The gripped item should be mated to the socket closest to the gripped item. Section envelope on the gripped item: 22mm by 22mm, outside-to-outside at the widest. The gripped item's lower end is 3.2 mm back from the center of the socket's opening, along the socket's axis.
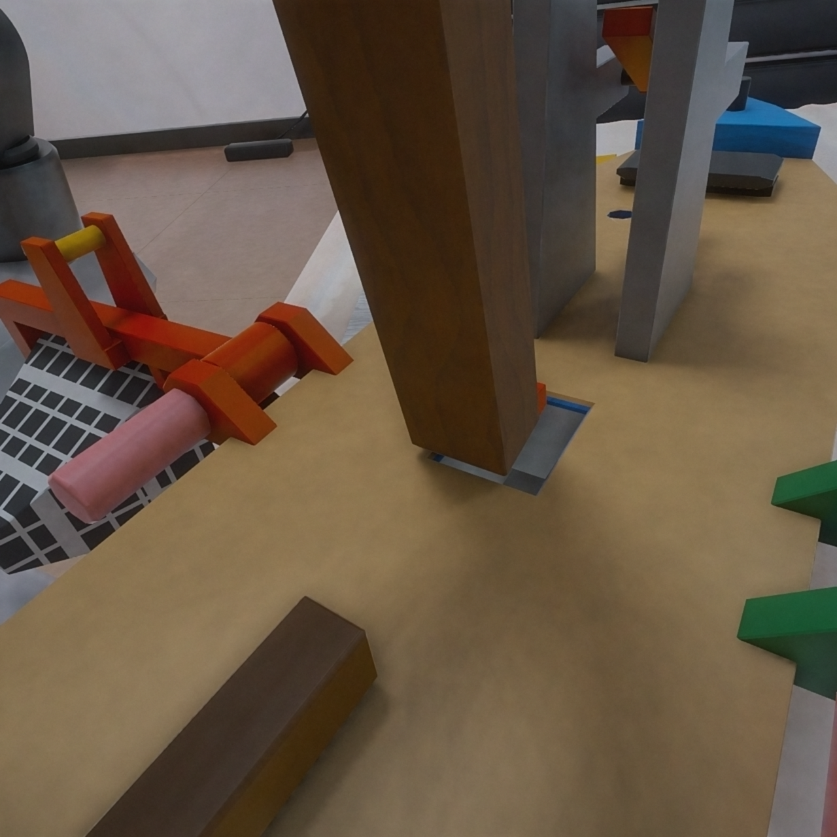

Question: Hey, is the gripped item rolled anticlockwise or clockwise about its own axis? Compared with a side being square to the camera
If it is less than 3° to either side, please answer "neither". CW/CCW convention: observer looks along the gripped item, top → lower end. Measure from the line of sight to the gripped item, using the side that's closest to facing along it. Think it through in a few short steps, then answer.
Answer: Across its lower end, its midline runs from [439, 412] to [529, 440]
Square to the camera, that would run from [433, 434] to [533, 417]
So it's rolled about 34° clockwise
Answer: clockwise
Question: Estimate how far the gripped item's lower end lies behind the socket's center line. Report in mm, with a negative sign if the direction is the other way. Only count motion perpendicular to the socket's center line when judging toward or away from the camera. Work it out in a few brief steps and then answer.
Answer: Lower end at [482, 426], socket at [513, 429]
Gap along the axis ≈ 3.2 mm
Pushed straight in, it lands at [483, 437]
Its miss has a component of 7.1 px toward the viewer
Scale that way ≈ 3.0 px/mm
Offset = 7.1 / 3.0 = 2.4 mm
Answer: -2.4
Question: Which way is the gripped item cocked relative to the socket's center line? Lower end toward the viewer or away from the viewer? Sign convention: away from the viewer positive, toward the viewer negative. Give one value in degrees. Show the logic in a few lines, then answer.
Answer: If it were straight, the gripped item would be seen about 50° from end-on
It's seen about 41° from end-on
Its top leans 50 - 41 = 9° toward the viewer, so its lower end points away from the viewer
Answer: 9
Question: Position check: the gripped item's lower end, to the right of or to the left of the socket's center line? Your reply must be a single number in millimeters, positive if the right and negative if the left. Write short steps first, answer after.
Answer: Lower end at [482, 426], socket at [513, 429]
Gap along the axis ≈ 3.2 mm
Pushed straight in, it lands at [483, 437]
Its miss has a component of 30.7 px to the left
Scale that way ≈ 4.65 px/mm
Offset = 30.7 / 4.65 = 6.6 mm
Answer: -6.6
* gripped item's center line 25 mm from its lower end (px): [467, 337]
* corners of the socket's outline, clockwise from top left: [496, 378], [593, 403], [536, 495], [428, 457]
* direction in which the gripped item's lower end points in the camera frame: [0.19, 0.66, 0.73]
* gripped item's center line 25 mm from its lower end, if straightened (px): [477, 323]
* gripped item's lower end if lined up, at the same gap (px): [513, 418]
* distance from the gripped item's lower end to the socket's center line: 7.0 mm
